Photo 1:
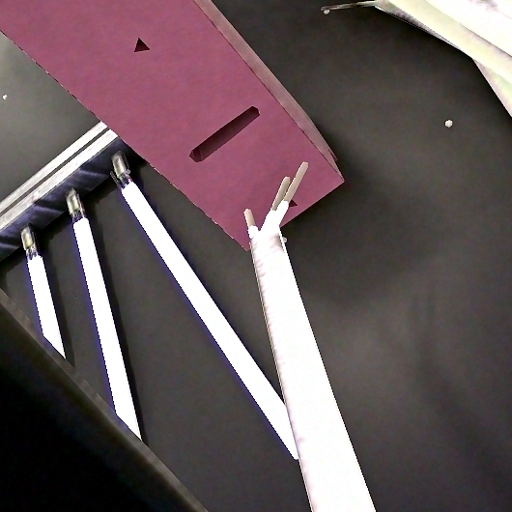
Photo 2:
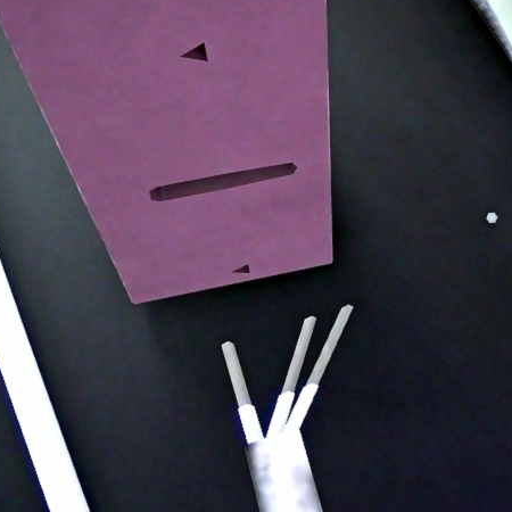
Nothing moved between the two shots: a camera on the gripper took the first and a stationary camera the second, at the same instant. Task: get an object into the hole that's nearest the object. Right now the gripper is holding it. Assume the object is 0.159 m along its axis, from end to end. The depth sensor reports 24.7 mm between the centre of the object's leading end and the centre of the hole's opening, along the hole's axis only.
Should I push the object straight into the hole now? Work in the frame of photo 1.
No. Swing the object's rear end 14° to the far side, pivoting on its leading end. Move the object 8.9 mm left and 7.0 mm to the near side. Then push it straight in.
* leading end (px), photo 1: [276, 188]
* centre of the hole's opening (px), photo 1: [225, 134]
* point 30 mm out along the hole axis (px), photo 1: [242, 190]
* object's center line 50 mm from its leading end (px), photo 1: [309, 269]
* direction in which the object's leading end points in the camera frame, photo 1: [-0.21, -0.45, 0.87]
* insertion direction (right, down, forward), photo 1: [-0.27, -0.64, 0.72]
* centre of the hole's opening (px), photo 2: [224, 181]
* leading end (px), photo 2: [288, 326]
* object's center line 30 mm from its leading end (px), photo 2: [341, 483]
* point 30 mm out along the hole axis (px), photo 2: [255, 342]
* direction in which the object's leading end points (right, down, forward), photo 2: [-0.32, -0.69, 0.65]
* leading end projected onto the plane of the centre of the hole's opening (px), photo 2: [261, 202]
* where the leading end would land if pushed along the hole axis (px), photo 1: [259, 143]
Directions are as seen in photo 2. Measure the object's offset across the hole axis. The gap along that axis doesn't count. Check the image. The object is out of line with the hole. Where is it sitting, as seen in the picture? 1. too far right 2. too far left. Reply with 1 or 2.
1
